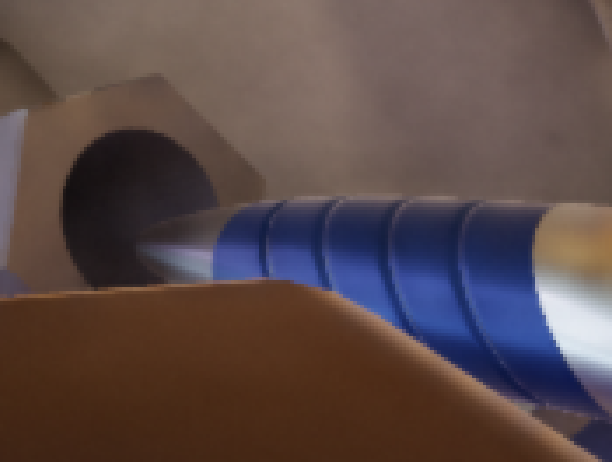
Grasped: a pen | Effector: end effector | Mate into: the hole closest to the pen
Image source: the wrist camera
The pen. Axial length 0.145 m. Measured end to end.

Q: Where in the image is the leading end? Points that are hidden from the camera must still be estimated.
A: [153, 245]
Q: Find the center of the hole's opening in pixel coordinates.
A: [144, 220]
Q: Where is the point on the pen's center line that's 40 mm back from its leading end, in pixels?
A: [533, 305]
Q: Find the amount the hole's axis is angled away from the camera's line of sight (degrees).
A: 34°
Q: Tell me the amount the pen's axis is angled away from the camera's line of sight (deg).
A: 32°
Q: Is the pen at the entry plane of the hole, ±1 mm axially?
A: yes
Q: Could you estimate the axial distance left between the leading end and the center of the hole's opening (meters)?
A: 0.0008 m
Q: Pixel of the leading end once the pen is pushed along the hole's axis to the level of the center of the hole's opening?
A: [147, 247]
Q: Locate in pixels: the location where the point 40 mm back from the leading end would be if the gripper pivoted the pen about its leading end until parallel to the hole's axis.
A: [541, 137]
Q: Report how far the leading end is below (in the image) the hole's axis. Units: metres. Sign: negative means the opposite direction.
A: 0.0019
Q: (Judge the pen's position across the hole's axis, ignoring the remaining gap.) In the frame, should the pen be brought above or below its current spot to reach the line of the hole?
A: Above
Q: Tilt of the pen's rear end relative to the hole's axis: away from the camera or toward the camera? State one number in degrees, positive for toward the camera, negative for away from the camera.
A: 5
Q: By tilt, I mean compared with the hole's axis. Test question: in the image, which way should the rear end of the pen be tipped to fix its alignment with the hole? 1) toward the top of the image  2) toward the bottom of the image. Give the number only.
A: 1
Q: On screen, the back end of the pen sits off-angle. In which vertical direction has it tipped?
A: Down
